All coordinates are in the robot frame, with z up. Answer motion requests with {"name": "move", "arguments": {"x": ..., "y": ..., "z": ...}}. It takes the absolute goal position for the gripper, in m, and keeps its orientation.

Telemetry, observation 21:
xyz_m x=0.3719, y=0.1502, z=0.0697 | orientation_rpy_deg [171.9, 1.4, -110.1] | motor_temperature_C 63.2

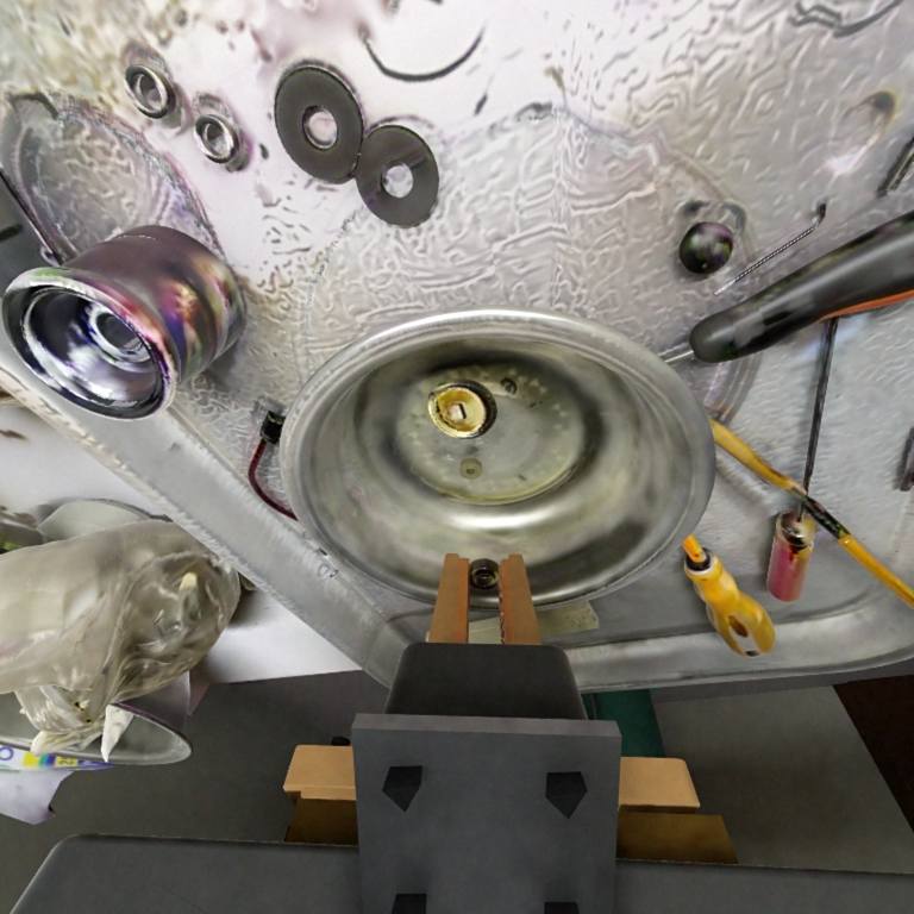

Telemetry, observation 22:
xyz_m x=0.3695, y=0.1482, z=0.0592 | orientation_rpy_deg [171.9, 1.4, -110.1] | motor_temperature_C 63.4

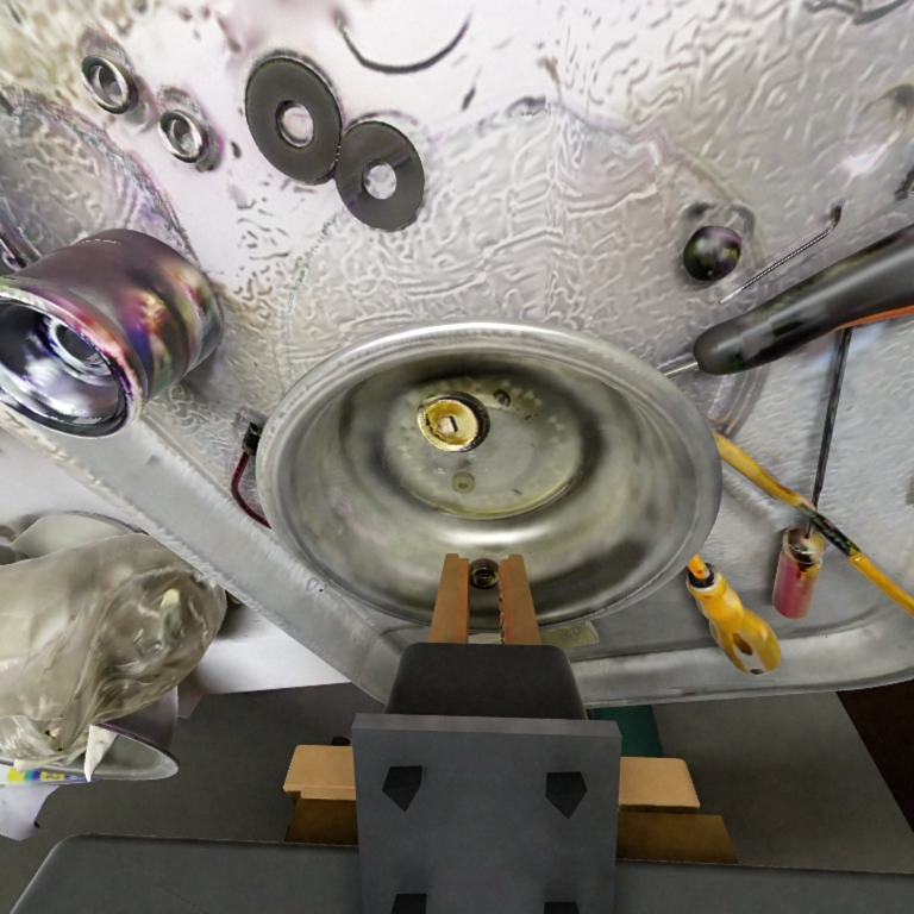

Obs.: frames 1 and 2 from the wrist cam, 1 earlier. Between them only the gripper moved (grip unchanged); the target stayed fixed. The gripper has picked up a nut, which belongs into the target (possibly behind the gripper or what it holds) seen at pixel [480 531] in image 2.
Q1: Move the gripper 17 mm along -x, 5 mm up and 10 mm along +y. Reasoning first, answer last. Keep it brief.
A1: Now at x=0.3695, y=0.1482, z=0.0592
Move by x=-0.0170, y=0.0100, z=0.0050
x: 0.3695 - 0.0170 = 0.3525
y: 0.1482 + 0.0100 = 0.1582
z: 0.0592 + 0.0050 = 0.0642
Answer: {"name": "move", "arguments": {"x": 0.3525, "y": 0.1582, "z": 0.0642}}
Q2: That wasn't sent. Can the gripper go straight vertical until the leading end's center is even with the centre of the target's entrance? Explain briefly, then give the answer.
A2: Now at x=0.3695, y=0.1482, z=0.0592
Move by x=0.0000, y=0.0000, z=-0.0094
x: 0.3695 + 0.0000 = 0.3695
y: 0.1482 + 0.0000 = 0.1482
z: 0.0592 - 0.0094 = 0.0498
Answer: {"name": "move", "arguments": {"x": 0.3695, "y": 0.1482, "z": 0.0498}}
